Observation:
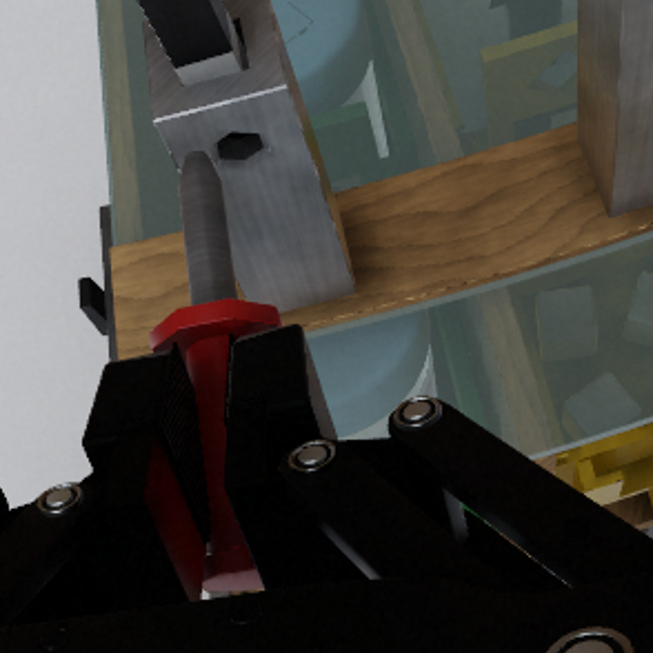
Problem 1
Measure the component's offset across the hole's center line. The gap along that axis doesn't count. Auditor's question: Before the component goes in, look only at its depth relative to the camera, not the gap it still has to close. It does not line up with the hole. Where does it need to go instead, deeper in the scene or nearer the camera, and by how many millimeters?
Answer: Deeper in the scene, 9.2 mm
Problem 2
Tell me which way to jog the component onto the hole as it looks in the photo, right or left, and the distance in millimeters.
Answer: Right, 6.3 millimeters
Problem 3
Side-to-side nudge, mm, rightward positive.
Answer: 6.3 mm
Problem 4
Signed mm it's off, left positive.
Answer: 6.3 mm
